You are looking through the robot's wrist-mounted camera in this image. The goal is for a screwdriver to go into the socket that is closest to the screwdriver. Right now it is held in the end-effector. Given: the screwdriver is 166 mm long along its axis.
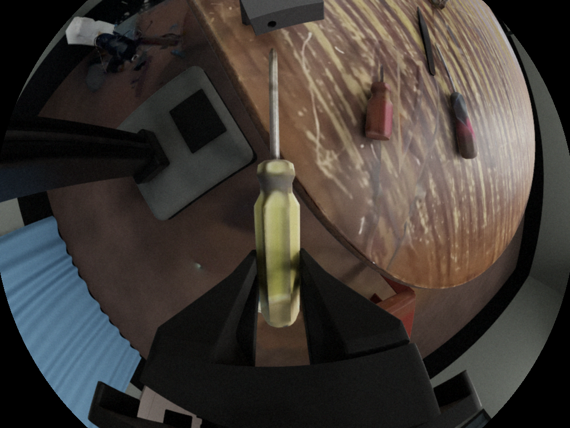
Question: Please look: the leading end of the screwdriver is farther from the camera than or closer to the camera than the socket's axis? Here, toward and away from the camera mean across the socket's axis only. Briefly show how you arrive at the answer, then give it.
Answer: Leading end at (272,48), socket at (271,24)
Gap along the axis ≈ 20.2 mm
Pushed straight in, it lands at (265,31)
Its miss has a component of 3.9 px farther from the camera
Scale that way ≈ 1.14 px/mm
Offset = 3.9 / 1.14 = 3.4 mm
Answer: Farther

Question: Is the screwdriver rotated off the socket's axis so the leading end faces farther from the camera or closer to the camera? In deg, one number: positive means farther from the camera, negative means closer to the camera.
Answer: -8

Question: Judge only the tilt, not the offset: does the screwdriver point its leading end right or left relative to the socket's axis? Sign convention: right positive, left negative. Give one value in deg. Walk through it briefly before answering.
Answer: Leading end at (272,48)
50 mm back along its center line: (273,124)
If it were straight, that would be at (299,112)
The difference has a component of 30.0 px left
At about 2.0 px/mm, that's 30.0 / 2.0 = 15.0 mm
Its back end leans asin(15.0 / 50) = 17° that way, so its leading end points right
Answer: +17

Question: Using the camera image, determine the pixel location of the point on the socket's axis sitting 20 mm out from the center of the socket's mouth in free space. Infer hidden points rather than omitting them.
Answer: (280,40)

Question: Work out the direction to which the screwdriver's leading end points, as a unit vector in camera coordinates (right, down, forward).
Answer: [-0.02, -0.99, -0.17]
